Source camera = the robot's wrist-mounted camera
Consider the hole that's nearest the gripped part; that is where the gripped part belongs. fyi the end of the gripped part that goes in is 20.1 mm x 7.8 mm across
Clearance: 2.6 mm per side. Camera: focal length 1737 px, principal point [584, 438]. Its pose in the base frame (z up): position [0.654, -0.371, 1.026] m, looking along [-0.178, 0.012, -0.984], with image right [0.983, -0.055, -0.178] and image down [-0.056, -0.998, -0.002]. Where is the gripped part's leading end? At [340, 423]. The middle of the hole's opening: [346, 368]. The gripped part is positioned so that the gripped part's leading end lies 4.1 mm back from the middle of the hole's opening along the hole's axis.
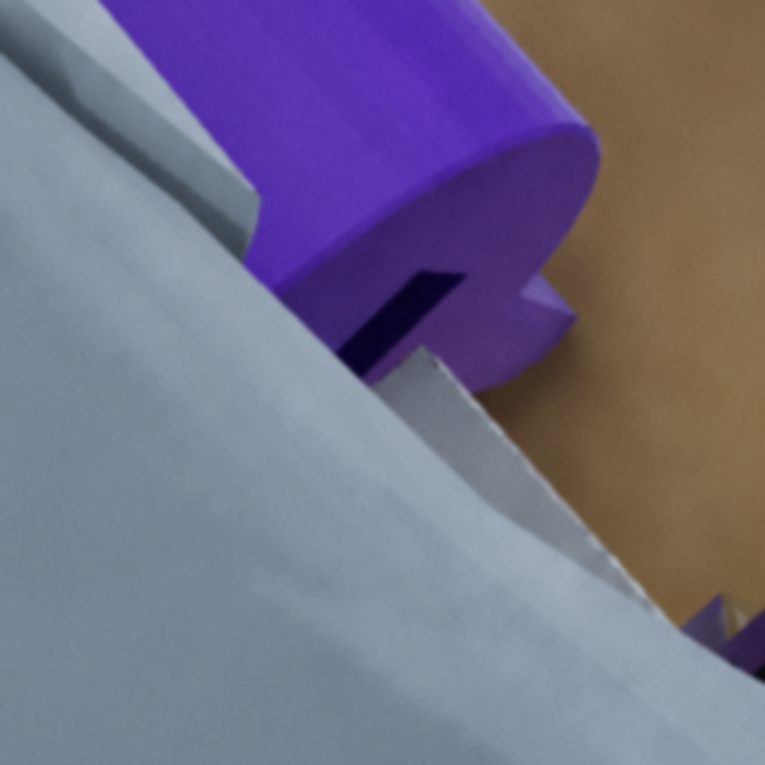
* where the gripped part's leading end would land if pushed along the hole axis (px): [311, 388]
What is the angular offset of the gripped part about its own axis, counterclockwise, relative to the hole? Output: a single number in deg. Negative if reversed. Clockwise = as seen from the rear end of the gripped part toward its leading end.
-13
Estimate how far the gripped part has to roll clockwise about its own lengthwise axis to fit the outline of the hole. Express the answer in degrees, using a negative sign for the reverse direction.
-13
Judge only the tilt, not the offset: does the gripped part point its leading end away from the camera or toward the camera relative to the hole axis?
away
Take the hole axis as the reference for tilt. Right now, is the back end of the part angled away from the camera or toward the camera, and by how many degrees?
Toward the camera, 4 degrees
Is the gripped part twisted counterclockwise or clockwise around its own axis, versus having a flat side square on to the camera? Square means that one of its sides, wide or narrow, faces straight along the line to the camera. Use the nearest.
counterclockwise
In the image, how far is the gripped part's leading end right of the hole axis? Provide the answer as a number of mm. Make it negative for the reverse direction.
-3
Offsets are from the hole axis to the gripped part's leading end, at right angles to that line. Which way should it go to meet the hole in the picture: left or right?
Right
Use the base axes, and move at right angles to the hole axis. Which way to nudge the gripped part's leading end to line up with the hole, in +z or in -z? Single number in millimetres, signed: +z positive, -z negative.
-3
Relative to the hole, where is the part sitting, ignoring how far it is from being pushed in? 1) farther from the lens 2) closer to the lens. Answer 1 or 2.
2
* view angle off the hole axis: 76°
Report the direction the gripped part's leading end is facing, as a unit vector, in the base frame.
[-0.63, 0.77, -0.06]
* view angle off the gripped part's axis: 74°
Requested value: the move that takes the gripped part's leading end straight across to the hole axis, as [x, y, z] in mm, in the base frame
[2.2, 1.7, -3.4]
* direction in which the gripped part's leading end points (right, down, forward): [-0.65, -0.74, 0.18]
